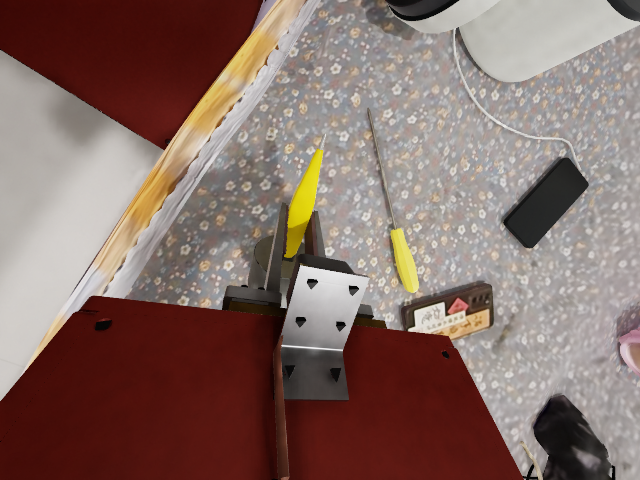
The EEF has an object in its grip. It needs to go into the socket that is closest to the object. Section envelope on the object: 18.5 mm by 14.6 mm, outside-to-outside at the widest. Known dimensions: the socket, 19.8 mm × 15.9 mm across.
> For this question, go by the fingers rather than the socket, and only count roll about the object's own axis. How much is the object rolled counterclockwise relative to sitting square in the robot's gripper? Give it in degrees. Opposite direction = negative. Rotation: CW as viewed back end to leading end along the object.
-4

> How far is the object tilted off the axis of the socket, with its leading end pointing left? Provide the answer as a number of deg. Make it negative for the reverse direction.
0

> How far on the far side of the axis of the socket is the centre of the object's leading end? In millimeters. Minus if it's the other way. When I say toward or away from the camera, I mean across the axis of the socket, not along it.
0.1

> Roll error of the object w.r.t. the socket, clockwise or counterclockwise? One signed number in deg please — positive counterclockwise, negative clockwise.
-2

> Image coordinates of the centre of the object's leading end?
(286, 253)

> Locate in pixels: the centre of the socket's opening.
(285, 254)

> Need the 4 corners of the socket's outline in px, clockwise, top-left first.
(276, 247), (296, 251), (295, 262), (274, 258)

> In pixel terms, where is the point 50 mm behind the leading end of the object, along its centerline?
(300, 210)

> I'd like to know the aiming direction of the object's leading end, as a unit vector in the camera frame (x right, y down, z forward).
[-0.32, 0.75, 0.58]

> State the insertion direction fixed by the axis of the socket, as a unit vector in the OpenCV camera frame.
[-0.33, 0.74, 0.59]

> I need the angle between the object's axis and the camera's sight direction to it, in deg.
48°

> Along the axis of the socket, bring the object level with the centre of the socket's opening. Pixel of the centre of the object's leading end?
(285, 254)

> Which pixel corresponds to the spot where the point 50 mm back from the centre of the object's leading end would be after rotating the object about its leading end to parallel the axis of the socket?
(300, 210)

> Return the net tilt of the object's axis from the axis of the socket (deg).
1°
